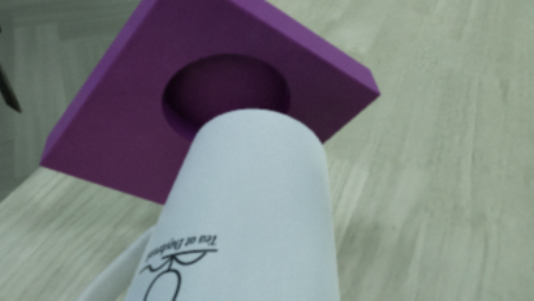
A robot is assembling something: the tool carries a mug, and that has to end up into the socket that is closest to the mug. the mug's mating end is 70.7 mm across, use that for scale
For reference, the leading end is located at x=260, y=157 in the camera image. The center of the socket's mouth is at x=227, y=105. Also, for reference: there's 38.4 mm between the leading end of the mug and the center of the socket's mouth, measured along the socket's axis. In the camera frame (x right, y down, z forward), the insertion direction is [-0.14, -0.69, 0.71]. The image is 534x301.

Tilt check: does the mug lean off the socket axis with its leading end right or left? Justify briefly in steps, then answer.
Leading end at x=260, y=157
50 mm back along its center line: x=245, y=240
If it were straight, that would be at x=272, y=244
The difference has a component of 26.4 px left
At about 2.31 px/mm, that's 26.4 / 2.31 = 11.4 mm
Its back end leans asin(11.4 / 50) = 13° that way, so its leading end points right
So: Right

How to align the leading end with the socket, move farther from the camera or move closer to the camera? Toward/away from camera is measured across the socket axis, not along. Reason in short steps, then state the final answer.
Leading end at x=260, y=157, socket at x=227, y=105
Gap along the axis ≈ 38.4 mm
Pushed straight in, it lands at x=253, y=106
Its miss has a component of 3.9 px farther from the camera
Scale that way ≈ 1.29 px/mm
Offset = 3.9 / 1.29 = 3.0 mm
So: Closer

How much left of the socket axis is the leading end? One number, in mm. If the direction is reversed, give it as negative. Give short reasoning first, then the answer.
Leading end at x=260, y=157, socket at x=227, y=105
Gap along the axis ≈ 38.4 mm
Pushed straight in, it lands at x=253, y=106
Its miss has a component of 25.5 px right
Scale that way ≈ 1.77 px/mm
Offset = 25.5 / 1.77 = 14.4 mm
So: -14.4

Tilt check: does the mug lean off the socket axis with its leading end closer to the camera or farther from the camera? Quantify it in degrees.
4° farther
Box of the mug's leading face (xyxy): [195, 106, 326, 199]
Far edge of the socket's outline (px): x=233, y=147
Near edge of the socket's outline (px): x=220, y=53
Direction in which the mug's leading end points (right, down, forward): [0.09, -0.65, 0.76]
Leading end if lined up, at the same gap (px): x=231, y=157
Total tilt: 14°
